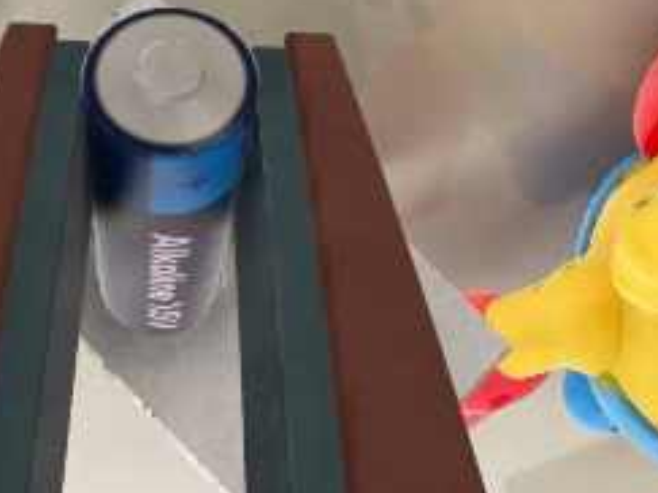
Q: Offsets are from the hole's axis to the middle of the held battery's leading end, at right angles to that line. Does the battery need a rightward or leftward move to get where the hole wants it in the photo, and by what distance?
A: Rightward, 1 mm
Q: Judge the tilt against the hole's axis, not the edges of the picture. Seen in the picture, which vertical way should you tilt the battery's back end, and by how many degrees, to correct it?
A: Down, 10°
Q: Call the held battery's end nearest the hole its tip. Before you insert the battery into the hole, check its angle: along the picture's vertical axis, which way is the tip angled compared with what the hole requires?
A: Down
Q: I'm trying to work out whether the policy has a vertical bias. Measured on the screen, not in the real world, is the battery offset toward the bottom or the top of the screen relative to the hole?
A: Bottom
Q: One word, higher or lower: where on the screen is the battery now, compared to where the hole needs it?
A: lower
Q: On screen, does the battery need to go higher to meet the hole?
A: Yes
